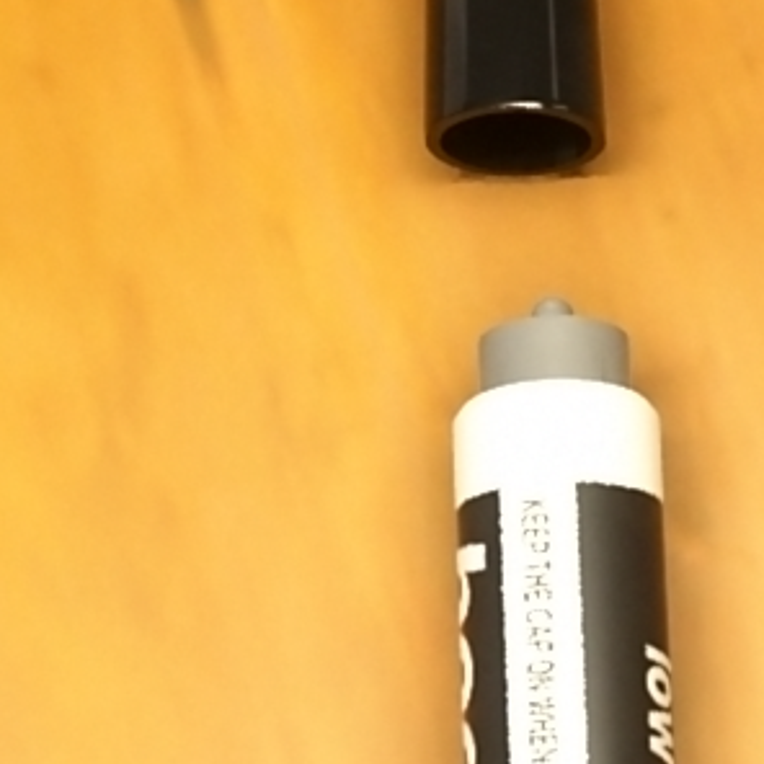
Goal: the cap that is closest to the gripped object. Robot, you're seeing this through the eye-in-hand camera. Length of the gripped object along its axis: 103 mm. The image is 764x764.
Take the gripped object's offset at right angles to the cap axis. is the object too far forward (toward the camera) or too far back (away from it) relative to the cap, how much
too far forward, 7 mm

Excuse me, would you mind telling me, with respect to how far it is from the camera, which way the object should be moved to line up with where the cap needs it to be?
Farther from the camera

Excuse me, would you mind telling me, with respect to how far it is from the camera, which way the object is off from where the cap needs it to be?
Too near the camera

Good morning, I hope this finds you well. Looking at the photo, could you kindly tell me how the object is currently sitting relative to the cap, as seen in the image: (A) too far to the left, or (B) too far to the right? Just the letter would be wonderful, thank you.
B

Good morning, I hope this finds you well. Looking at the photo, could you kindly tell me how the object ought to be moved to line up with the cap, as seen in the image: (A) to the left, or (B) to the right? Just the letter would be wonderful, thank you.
A

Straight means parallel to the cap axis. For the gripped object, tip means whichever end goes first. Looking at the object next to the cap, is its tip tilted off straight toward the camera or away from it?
Its tip is tilted off away from the camera.

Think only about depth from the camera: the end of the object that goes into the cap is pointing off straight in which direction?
Away from the camera
